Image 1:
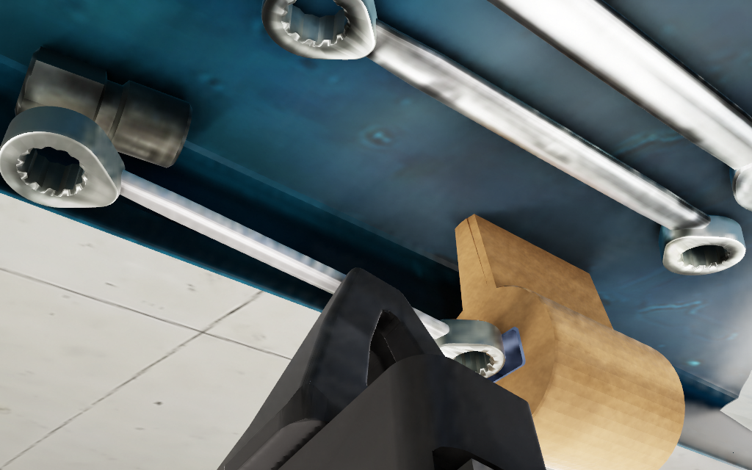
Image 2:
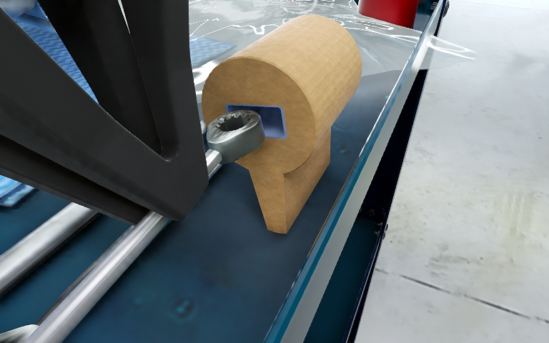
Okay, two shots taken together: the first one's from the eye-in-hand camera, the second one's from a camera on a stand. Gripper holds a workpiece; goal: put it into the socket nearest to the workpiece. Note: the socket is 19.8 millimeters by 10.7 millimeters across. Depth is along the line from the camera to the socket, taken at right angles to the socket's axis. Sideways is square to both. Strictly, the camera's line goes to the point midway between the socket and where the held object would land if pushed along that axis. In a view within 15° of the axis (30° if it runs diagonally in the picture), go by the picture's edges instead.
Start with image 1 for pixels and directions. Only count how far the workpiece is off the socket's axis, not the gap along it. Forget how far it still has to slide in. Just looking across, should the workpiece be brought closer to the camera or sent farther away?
farther away
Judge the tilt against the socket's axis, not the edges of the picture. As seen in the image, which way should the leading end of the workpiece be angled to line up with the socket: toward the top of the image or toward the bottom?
top
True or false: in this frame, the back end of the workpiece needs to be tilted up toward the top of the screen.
False
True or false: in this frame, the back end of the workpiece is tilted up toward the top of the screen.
True
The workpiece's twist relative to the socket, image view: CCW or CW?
CCW
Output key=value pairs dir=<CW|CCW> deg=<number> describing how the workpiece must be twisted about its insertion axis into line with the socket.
dir=CW deg=2
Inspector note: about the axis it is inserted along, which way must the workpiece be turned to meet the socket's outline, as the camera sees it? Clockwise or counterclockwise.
clockwise
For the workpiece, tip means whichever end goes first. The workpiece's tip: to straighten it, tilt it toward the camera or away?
Away, by 3°.
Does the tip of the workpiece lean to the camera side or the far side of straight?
It leans to the camera side, by 3°.
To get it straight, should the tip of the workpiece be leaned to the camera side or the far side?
Lean it 3° to the far side.
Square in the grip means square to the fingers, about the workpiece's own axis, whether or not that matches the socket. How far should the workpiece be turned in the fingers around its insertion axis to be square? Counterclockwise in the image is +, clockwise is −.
8°
